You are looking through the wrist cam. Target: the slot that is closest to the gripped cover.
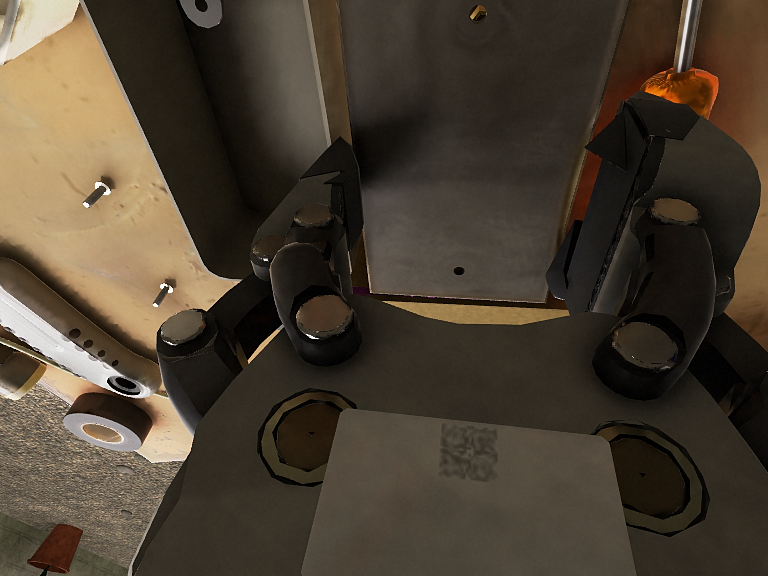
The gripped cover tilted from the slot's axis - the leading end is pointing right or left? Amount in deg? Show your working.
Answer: Leading end at (455, 297)
50 mm back along its center line: (465, 182)
If it were straight, that would be at (463, 181)
The difference has a component of 2.3 px right
At about 3.35 px/mm, that's 2.3 / 3.35 = 0.7 mm
Its rear end leans asin(0.7 / 50) = 1° that way, so its leading end points left
=> left, 1°

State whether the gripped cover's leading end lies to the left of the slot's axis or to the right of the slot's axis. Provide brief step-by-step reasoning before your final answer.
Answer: Leading end at (455, 297), slot at (436, 294)
Gap along the axis ≈ 1.1 mm
Pushed straight in, it lands at (455, 299)
Its miss has a component of 19.9 px right
Scale that way ≈ 2.63 px/mm
Offset = 19.9 / 2.63 = 7.6 mm
=> right

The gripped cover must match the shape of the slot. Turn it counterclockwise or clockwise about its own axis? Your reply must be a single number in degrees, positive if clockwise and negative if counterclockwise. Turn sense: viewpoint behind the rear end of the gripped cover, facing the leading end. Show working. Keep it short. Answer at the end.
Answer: Across its leading end, its midline runs from (370, 291) to (545, 302)
Matched to the slot, that would run from (370, 292) to (545, 302)
So it's rolled about 0°
=> 0

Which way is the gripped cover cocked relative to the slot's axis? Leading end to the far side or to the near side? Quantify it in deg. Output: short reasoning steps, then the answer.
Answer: If it were straight, the gripped cover would be seen about 44° from end-on
It's seen about 44° from end-on
Its rear end leans 44 - 44 = 0°
=> 0°

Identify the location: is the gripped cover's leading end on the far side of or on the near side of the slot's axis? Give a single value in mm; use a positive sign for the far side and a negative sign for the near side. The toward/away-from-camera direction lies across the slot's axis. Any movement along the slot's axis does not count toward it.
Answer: -2.2

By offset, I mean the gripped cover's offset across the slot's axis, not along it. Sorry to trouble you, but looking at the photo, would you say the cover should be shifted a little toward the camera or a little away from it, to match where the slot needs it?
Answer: away

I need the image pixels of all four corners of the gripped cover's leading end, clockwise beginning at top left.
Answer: (370, 289), (544, 300), (545, 304), (369, 294)

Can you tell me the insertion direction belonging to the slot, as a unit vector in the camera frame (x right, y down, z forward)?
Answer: [0.06, 0.71, 0.70]

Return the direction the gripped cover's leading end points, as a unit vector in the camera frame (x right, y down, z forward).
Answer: [0.05, 0.70, 0.71]

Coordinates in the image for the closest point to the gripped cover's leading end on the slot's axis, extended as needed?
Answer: (436, 292)
